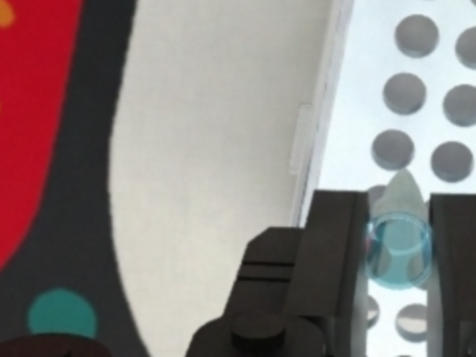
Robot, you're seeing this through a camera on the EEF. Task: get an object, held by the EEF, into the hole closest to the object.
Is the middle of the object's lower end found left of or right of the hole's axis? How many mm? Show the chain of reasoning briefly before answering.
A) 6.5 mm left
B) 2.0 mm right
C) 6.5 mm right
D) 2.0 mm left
Leading end at (404, 172), hole at (393, 150)
Gap along the axis ≈ 3.4 mm
Pushed straight in, it lands at (404, 165)
Its miss has a component of 11.5 px right
Scale that way ≈ 5.71 px/mm
Offset = 11.5 / 5.71 = 2.0 mm
Answer: B

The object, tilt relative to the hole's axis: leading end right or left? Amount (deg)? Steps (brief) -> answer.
Leading end at (404, 172)
50 mm back along its center line: (400, 220)
If it were straight, that would be at (404, 301)
The difference has a component of 5.0 px left
At about 7.48 px/mm, that's 5.0 / 7.48 = 0.7 mm
Its back end leans asin(0.7 / 50) = 1° that way, so its leading end points right
Answer: right, 1 degree

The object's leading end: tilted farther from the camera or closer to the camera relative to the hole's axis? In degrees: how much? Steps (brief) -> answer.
Leading end at (404, 172)
50 mm back along its center line: (400, 220)
If it were straight, that would be at (404, 301)
The difference has a component of 77.0 px closer to the camera
At about 6.92 px/mm, that's 77.0 / 6.92 = 11.1 mm
Its back end leans asin(11.1 / 50) = 13° that way, so its leading end points farther from the camera
Answer: farther, 13 degrees

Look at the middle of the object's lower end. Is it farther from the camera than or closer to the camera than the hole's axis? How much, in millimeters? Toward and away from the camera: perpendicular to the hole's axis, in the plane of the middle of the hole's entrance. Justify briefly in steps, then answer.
Leading end at (404, 172), hole at (393, 150)
Gap along the axis ≈ 3.4 mm
Pushed straight in, it lands at (404, 165)
Its miss has a component of 14.8 px farther from the camera
Scale that way ≈ 5.4 px/mm
Offset = 14.8 / 5.4 = 2.7 mm
Answer: farther, 2.7 mm
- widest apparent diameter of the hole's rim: 43 px
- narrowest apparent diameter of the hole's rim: 41 px
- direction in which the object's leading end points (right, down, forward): [0.09, -0.01, 1.00]
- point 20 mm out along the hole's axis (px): (391, 191)
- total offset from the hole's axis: 3.4 mm
